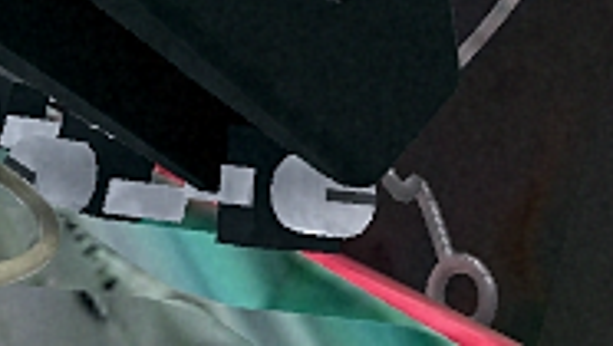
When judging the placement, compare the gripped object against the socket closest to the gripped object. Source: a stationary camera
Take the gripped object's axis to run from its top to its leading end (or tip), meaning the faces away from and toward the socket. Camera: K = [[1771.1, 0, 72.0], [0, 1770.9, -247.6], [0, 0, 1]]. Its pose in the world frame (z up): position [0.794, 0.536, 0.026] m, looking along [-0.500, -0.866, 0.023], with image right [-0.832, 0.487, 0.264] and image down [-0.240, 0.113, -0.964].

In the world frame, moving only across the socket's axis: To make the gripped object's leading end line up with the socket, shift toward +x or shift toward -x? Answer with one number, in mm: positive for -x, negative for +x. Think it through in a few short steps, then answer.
Move to the right ≈ -2.4 mm, along [-0.77, 0.64, 0.00]
Move further from the camera ≈ -2.5 mm, along [-0.64, -0.77, 0.00]
x: -2.4 × -0.77 + -2.5 × -0.64 = 3.4 mm
=> -3.4
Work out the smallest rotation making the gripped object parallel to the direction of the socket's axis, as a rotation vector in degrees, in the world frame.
[-15, -2, 0]
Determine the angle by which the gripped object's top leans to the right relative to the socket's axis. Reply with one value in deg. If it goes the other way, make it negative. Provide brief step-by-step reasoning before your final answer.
Leading end at (277, 248)
10 mm back along its center line: (286, 126)
If it were straight, that would be at (308, 132)
The difference has a component of 23.3 px to the left
At about 12.1 px/mm, that's 23.3 / 12.1 = 1.9 mm
Its top leans asin(1.9 / 10) = 11° that way, so its leading end points to the right
=> -11
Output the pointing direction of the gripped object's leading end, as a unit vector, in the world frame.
[-0.04, 0.25, -0.97]
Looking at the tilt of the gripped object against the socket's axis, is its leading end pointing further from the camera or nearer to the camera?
Nearer
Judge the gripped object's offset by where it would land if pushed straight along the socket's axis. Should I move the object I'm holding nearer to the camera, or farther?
I should move it nearer.
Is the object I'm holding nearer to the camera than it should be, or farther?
It's farther than it should be.
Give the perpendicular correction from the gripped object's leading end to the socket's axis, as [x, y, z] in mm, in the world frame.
[3.4, 0.4, 0.0]
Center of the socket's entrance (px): (241, 271)
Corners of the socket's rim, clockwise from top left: (68, 218), (284, 246), (418, 326), (189, 302)
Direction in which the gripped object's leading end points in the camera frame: [-0.10, 0.97, -0.22]
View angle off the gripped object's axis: 88°
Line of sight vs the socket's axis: 77°
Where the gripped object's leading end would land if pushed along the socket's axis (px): (270, 273)
